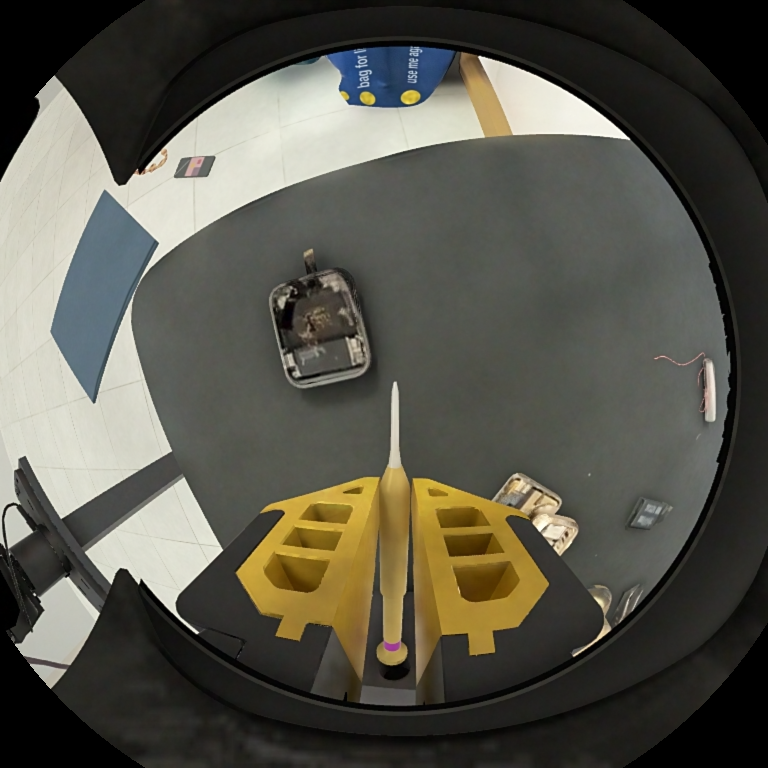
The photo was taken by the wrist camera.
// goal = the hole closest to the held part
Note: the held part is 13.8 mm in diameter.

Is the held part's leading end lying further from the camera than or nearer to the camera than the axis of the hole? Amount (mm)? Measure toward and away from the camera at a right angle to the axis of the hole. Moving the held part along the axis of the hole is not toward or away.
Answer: 3.8 mm further
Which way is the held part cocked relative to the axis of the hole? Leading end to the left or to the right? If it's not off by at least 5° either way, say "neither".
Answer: Left
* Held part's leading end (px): x=391, y=654
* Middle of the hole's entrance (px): x=394, y=667
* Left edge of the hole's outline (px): x=378, y=671
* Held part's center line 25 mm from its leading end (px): x=392, y=626
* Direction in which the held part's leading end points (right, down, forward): [0.00, 0.99, 0.15]
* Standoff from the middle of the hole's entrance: 7.4 mm
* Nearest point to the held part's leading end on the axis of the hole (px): x=392, y=661
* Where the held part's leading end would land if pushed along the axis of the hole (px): x=394, y=661
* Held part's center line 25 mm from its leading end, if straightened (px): x=382, y=627
